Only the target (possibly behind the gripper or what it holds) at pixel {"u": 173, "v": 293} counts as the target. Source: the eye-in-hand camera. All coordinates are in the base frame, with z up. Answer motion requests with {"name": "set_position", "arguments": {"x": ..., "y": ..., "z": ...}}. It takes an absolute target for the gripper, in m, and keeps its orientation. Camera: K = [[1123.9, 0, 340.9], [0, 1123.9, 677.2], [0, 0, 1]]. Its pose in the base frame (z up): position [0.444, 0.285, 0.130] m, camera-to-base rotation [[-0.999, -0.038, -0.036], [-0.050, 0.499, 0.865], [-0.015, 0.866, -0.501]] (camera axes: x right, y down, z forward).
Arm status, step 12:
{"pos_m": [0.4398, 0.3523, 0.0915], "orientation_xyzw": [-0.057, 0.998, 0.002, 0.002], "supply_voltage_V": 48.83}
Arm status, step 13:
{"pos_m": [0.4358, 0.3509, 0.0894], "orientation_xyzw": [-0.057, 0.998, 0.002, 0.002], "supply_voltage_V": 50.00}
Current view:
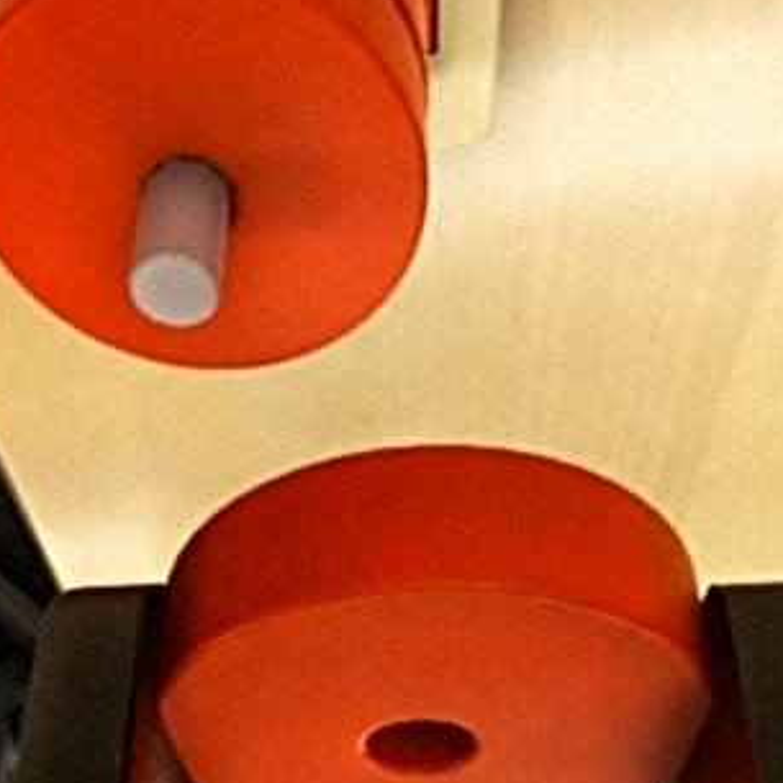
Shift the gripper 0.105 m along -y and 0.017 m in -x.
{"name": "set_position", "arguments": {"x": 0.4188, "y": 0.2459, "z": 0.0894}}
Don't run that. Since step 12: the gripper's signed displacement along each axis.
[-0.0040, -0.0014, -0.0021]
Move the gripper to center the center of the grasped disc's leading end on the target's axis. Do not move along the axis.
{"name": "set_position", "arguments": {"x": 0.4551, "y": 0.3434, "z": 0.0894}}
